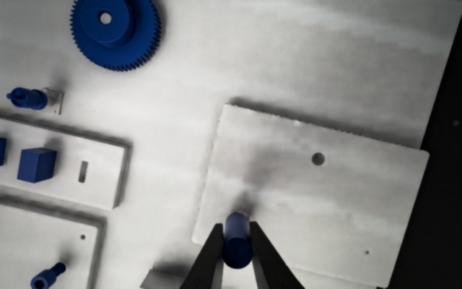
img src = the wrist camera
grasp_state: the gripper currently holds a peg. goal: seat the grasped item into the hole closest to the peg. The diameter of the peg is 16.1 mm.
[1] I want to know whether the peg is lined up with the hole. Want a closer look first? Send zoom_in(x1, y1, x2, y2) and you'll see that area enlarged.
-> zoom_in(200, 170, 300, 270)
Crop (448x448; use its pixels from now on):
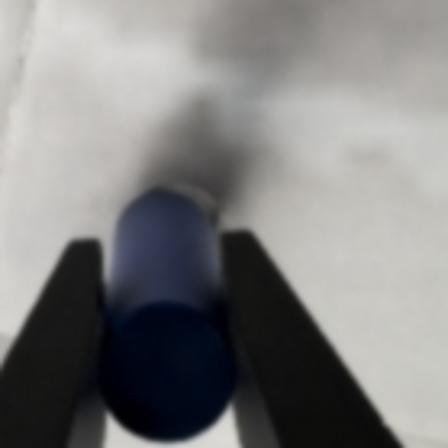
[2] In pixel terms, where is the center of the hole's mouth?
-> (175, 233)
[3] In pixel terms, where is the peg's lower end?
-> (163, 239)
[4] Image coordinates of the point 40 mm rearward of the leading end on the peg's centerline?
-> (165, 341)
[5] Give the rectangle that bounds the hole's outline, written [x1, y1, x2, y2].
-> [124, 184, 226, 283]
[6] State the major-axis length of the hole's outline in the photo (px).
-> 103 px
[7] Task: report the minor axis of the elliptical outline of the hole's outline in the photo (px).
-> 98 px
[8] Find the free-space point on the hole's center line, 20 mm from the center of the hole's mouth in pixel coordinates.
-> (178, 292)
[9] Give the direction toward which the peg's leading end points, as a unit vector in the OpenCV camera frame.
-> [0.02, 0.03, 1.00]
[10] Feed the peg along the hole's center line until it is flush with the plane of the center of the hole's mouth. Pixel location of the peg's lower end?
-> (163, 233)
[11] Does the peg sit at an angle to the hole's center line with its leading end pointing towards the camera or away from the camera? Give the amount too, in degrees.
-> Away, 7 degrees
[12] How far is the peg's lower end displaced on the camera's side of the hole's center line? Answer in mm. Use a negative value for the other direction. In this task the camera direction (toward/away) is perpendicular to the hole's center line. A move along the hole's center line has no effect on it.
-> 0
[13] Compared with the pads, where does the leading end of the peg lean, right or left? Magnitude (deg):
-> Right, 1 degree
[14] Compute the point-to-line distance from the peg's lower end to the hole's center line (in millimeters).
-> 2 mm
